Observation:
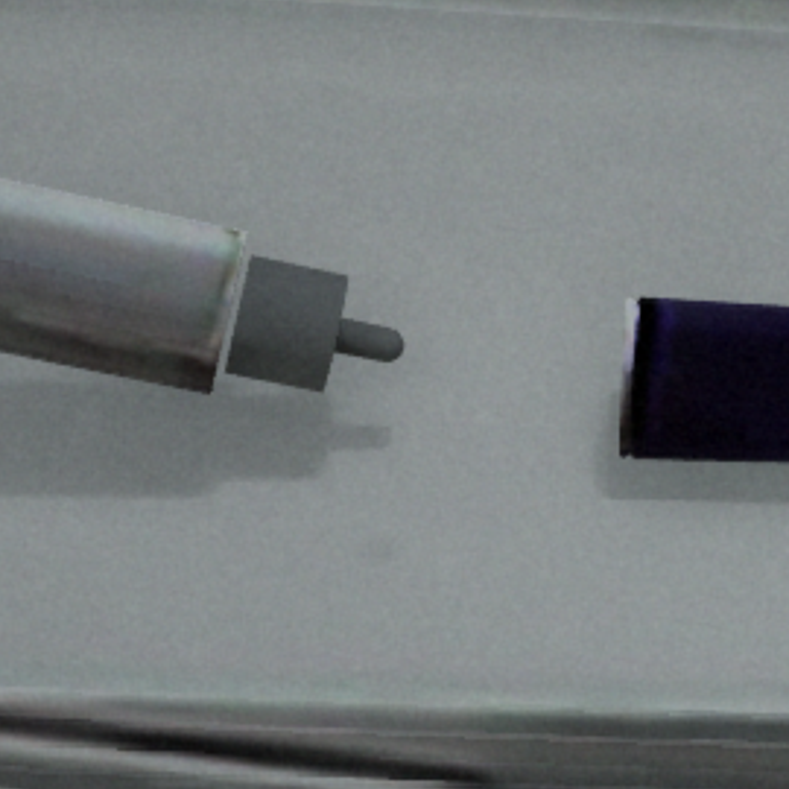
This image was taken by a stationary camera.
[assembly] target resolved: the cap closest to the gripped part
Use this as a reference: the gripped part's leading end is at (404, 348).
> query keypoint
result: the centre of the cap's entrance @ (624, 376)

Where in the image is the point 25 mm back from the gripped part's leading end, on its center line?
(72, 279)

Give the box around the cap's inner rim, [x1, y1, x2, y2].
[620, 310, 627, 442]

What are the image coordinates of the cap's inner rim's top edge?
(627, 309)

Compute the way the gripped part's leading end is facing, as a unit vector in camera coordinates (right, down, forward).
[0.94, 0.21, 0.26]

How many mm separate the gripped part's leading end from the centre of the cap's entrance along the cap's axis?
17.1 mm

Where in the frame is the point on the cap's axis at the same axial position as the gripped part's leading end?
(406, 367)

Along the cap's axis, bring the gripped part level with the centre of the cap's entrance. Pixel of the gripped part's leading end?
(624, 358)

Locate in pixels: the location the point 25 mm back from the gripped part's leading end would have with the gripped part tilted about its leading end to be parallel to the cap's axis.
(77, 333)

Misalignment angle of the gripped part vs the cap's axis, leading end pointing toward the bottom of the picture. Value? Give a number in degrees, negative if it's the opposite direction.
+9

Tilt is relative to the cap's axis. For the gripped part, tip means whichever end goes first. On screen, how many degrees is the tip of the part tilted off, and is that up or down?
9°, down

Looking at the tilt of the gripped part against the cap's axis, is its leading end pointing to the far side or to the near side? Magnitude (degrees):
far side, 11°

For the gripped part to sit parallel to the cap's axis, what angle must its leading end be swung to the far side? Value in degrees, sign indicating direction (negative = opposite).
-11

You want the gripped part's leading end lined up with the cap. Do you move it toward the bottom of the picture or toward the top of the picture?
down

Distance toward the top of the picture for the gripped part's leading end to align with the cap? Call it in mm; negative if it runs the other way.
-1.4
